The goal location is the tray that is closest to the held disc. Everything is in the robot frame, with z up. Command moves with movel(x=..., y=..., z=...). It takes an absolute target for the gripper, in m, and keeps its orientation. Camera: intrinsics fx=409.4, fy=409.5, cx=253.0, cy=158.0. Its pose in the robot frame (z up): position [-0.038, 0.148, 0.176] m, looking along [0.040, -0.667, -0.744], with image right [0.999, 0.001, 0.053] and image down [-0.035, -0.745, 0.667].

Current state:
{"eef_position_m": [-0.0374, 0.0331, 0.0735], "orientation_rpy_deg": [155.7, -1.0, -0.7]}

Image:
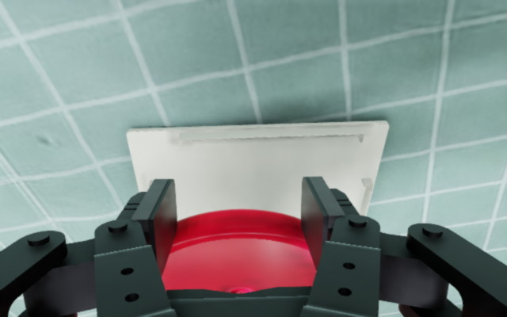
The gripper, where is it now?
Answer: [-0.0374, 0.0331, 0.0735]

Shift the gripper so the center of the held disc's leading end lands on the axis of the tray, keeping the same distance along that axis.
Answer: movel(x=-0.0251, y=0.0198, z=0.0735)
